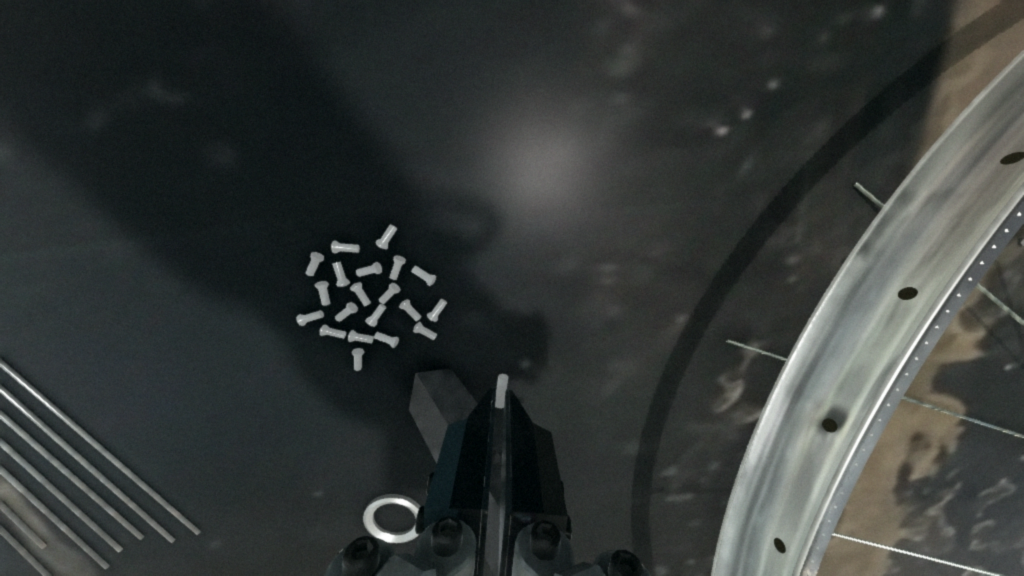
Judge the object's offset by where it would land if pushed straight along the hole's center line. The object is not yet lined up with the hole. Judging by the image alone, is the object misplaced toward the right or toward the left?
Toward the left
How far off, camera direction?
2.3 mm too close to the camera.
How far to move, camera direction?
2.3 mm away from the camera.
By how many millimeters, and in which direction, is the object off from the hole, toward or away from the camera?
2.3 mm toward the camera
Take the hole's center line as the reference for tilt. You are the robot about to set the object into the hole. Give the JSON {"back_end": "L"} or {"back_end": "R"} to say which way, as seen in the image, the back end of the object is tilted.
{"back_end": "L"}
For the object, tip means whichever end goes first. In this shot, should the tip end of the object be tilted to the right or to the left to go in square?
It should be tilted to the left.
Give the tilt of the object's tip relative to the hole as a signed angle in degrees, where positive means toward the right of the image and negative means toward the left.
+6°
